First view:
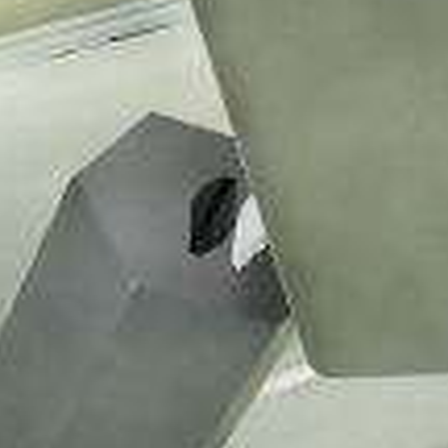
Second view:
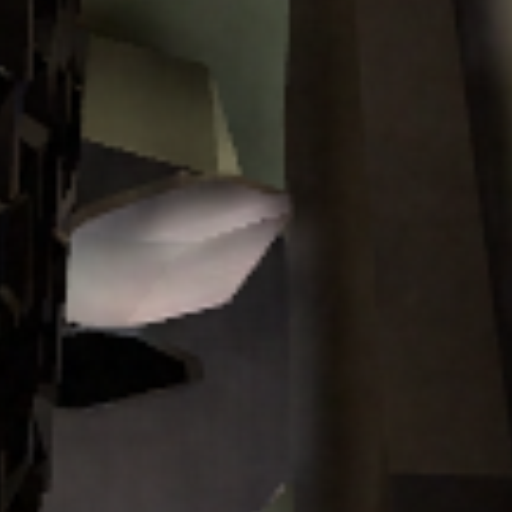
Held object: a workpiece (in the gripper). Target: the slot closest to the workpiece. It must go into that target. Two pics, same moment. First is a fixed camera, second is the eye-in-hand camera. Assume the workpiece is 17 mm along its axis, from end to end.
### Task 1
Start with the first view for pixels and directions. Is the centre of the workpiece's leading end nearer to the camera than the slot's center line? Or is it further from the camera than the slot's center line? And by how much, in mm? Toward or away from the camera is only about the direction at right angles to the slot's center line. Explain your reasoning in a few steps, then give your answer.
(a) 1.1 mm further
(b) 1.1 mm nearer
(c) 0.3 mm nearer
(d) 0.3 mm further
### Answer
Leading end at (243, 235), slot at (212, 214)
Gap along the axis ≈ 0.7 mm
Pushed straight in, it lands at (239, 242)
Its miss has a component of 11.1 px nearer to the camera
Scale that way ≈ 10.45 px/mm
Offset = 11.1 / 10.45 = 1.1 mm
Answer: b
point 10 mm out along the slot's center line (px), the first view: (272, 105)
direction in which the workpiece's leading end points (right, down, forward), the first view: [-0.51, 0.47, 0.72]
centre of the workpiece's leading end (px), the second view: (124, 303)
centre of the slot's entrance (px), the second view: (89, 367)
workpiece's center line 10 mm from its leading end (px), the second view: (164, 245)
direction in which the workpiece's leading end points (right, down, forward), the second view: [-0.16, 0.34, 0.93]
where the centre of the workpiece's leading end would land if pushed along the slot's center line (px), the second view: (124, 304)
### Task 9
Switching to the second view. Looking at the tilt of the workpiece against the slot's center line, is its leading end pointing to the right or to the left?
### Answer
left
